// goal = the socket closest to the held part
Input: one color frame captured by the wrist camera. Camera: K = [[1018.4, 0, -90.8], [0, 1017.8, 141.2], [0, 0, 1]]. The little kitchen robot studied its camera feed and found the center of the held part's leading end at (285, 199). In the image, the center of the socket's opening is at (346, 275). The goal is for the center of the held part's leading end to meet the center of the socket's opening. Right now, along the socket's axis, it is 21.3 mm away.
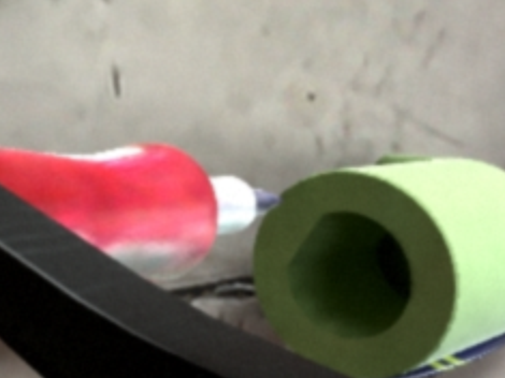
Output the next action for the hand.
Move the held part 13.4 mm down in the image and 4.6 mm farther from the camera. Then slide it straight in.
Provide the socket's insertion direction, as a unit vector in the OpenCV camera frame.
[0.76, -0.03, 0.65]
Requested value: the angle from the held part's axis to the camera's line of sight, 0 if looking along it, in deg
29°
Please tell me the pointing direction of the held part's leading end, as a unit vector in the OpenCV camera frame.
[0.76, -0.01, 0.65]
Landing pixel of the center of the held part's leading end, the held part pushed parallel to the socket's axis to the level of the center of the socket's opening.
(351, 190)
